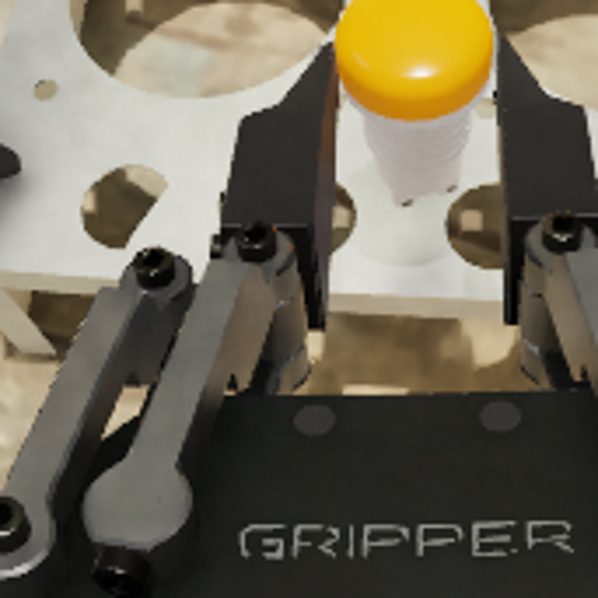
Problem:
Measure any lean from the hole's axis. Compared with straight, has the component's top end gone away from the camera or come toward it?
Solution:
Away

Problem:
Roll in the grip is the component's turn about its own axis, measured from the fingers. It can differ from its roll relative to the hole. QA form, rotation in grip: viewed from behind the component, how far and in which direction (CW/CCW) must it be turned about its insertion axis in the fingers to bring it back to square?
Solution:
20° CW

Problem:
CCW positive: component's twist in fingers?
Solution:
+20°

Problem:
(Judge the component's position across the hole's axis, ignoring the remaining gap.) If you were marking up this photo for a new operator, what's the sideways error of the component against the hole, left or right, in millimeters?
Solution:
Left, 16.1 mm

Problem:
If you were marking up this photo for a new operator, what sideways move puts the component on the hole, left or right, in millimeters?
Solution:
Right, 16.1 mm

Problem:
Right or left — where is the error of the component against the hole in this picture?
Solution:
Left
